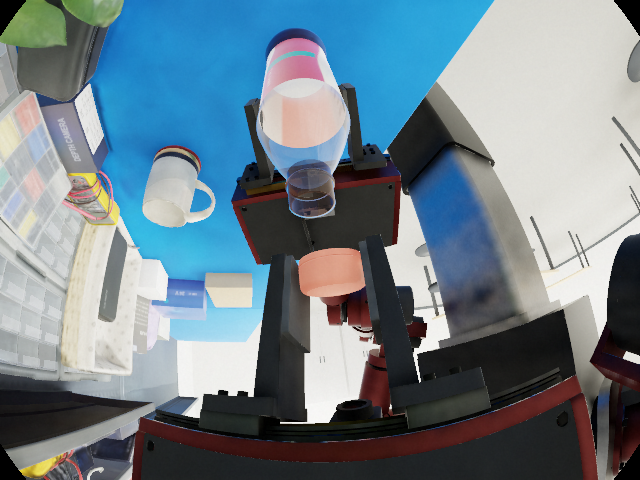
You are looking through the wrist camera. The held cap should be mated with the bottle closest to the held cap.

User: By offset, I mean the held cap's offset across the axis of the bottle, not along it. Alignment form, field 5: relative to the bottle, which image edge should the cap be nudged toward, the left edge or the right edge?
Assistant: Left edge
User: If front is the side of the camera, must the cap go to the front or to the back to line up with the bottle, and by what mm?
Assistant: To the back, 4.5 mm.
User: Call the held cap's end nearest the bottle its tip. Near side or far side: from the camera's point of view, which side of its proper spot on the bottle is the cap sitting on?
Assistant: Near side
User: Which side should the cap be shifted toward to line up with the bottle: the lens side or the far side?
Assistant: the far side
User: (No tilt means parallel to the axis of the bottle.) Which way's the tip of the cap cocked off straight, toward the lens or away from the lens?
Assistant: Toward
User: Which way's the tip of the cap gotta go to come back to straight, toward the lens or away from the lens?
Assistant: Away
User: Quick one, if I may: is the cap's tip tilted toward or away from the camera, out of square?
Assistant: Toward
